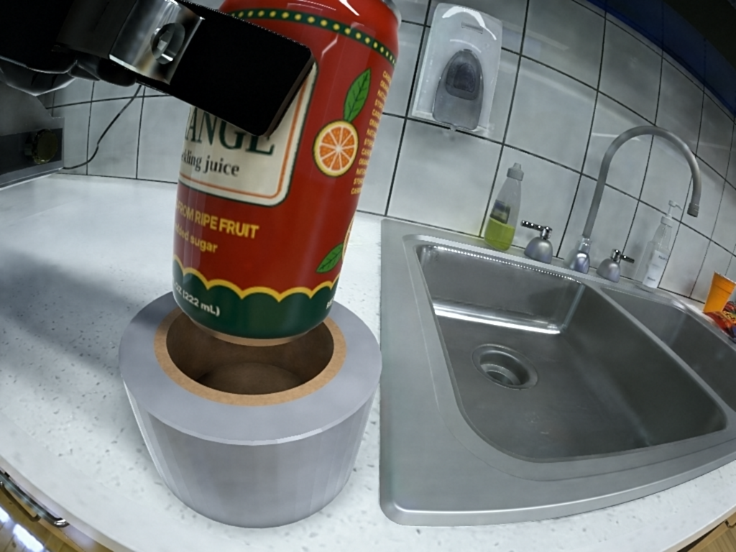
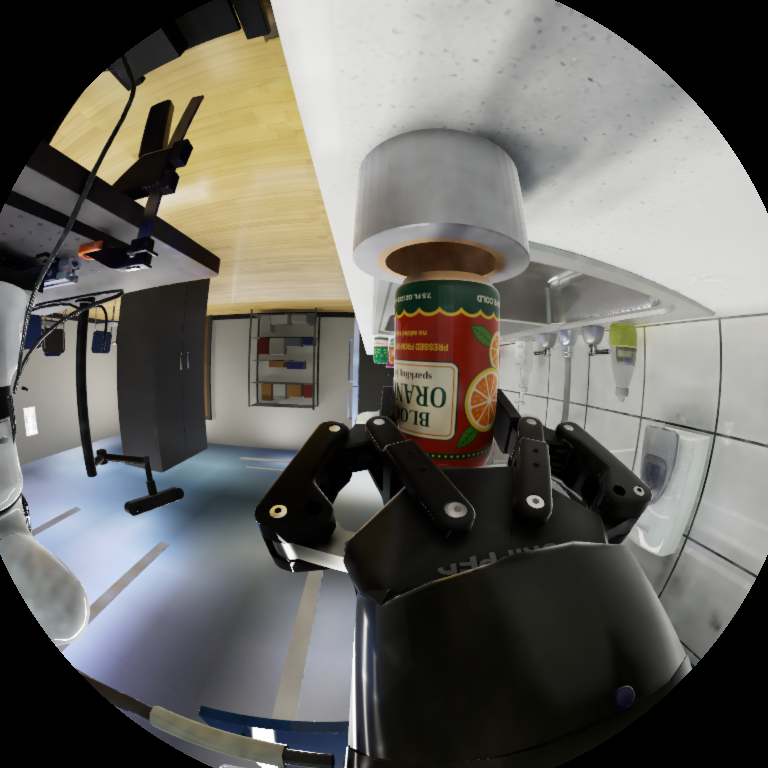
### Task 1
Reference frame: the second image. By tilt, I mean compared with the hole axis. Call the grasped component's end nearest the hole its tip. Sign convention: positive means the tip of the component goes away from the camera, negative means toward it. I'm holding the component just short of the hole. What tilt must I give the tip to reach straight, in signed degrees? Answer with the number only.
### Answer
4
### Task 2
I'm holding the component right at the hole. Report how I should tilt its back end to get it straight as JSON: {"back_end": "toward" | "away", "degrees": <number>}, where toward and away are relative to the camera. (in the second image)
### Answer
{"back_end": "toward", "degrees": 4}
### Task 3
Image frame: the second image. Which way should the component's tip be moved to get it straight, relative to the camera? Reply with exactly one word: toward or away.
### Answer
away
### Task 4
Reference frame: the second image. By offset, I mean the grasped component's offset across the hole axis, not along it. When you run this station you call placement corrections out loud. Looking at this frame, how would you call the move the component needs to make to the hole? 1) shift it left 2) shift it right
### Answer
1
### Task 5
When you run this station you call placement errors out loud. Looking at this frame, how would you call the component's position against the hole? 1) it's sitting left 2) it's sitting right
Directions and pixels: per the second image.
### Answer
2
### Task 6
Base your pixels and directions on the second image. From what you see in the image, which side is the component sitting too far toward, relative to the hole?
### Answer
The right
